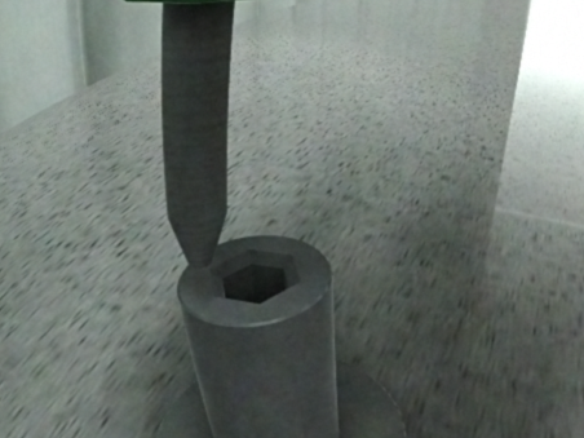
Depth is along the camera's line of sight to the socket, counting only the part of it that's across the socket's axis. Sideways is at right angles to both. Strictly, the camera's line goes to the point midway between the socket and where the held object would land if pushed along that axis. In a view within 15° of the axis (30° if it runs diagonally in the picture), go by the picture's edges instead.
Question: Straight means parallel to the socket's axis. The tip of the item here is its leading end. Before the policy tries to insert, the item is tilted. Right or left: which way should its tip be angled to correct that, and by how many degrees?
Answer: Right, 4.3 degrees

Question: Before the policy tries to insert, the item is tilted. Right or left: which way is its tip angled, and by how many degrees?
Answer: Left, 4.3 degrees

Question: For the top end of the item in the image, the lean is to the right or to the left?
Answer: right

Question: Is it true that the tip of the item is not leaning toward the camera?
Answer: Yes

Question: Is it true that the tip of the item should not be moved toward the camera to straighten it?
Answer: No

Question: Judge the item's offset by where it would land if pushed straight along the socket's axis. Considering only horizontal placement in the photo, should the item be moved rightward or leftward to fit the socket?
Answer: It should be moved rightward.

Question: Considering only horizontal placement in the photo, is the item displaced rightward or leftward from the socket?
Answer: It's displaced leftward.

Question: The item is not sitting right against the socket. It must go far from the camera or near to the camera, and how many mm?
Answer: Far from the camera, by 6.8 mm.

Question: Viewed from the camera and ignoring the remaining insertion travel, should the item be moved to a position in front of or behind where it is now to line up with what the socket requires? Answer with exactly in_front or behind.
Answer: behind
